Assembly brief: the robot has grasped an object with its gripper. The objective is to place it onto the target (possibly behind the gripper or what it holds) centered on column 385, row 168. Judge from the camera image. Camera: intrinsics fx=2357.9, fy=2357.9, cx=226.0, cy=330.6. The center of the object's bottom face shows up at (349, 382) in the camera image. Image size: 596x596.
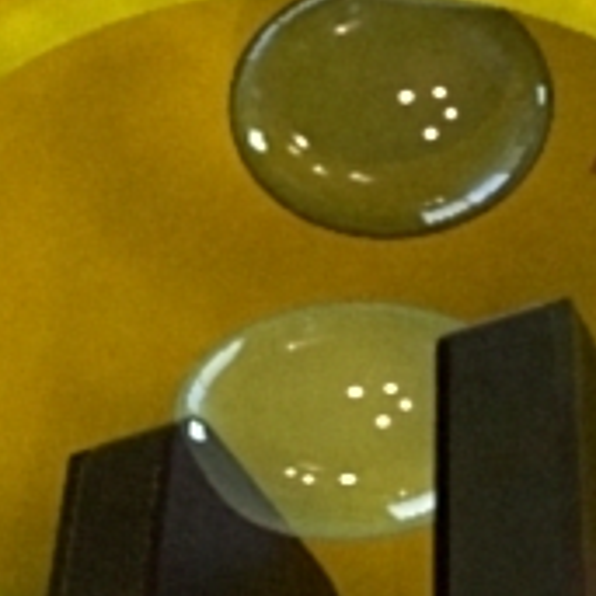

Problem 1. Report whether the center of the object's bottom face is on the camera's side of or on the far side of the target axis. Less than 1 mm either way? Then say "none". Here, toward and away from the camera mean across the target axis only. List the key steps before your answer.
Leading end at (349, 382), target at (385, 168)
Gap along the axis ≈ 14.5 mm
Pushed straight on, it lands at (360, 219)
Its miss has a component of 52.5 px away from the camera
Scale that way ≈ 12.28 px/mm
Offset = 52.5 / 12.28 = 4.3 mm
Answer: Far side

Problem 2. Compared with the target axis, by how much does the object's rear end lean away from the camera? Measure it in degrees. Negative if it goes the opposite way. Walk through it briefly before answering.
Leading end at (349, 382)
10 mm back along its center line: (356, 530)
If it were straight, that would be at (340, 509)
The difference has a component of 22.8 px away from the camera
At about 11.98 px/mm, that's 22.8 / 11.98 = 1.9 mm
Its rear end leans asin(1.9 / 10) = 11° that way, so its leading end points towards the camera
Answer: 11

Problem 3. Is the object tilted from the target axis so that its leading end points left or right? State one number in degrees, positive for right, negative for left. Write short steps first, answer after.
Leading end at (349, 382)
10 mm back along its center line: (356, 530)
If it were straight, that would be at (340, 509)
The difference has a component of 16.7 px right
At about 18.02 px/mm, that's 16.7 / 18.02 = 0.9 mm
Its rear end leans asin(0.9 / 10) = 5° that way, so its leading end points left
Answer: -5
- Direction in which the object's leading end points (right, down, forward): [-0.01, -0.82, 0.58]
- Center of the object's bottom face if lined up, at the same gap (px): (376, 330)
